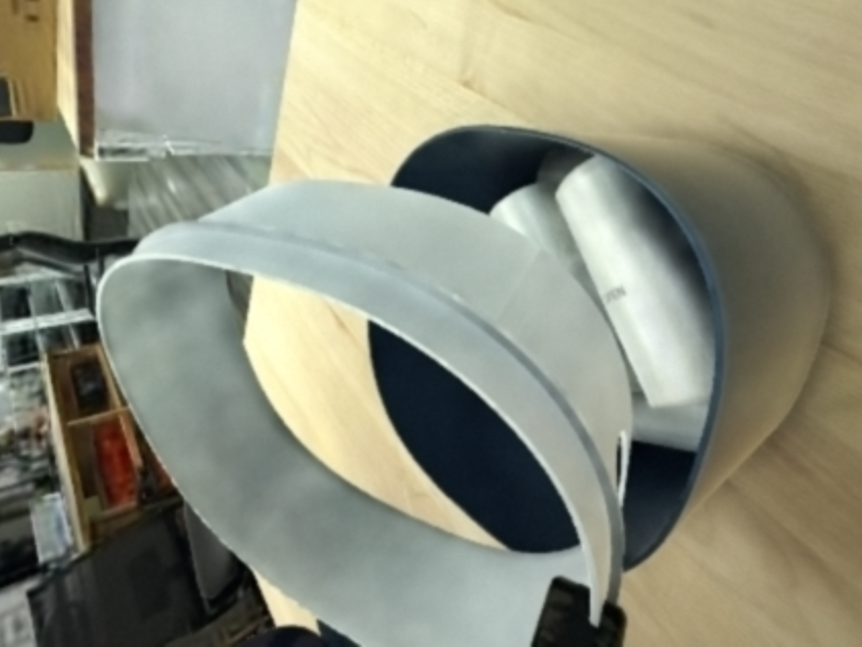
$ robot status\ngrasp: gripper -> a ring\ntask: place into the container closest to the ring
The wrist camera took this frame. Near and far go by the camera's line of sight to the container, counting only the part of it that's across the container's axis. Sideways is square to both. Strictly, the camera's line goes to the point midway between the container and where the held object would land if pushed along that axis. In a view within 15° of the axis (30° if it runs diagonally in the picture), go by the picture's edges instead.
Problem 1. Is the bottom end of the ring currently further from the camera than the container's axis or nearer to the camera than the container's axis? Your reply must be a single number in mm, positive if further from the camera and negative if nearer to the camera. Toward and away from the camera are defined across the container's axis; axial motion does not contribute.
8

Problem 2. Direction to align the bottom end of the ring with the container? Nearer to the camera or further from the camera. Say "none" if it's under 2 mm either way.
nearer

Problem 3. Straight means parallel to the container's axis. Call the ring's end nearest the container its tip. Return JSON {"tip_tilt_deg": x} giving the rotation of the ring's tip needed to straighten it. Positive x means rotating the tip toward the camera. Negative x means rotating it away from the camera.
{"tip_tilt_deg": 7}

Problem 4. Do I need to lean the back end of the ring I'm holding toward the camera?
No.

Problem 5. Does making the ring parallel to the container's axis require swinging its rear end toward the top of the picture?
yes

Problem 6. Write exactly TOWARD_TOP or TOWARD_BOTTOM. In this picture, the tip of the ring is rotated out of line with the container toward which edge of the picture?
TOWARD_TOP
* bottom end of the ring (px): (397, 385)
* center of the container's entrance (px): (489, 341)
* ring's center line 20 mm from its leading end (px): (358, 436)
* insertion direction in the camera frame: [0.77, -0.11, 0.63]
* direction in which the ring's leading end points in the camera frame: [0.48, -0.48, 0.73]
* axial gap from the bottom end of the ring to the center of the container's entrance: 34 mm
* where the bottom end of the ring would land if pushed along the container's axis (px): (478, 358)
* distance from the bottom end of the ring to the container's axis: 9 mm
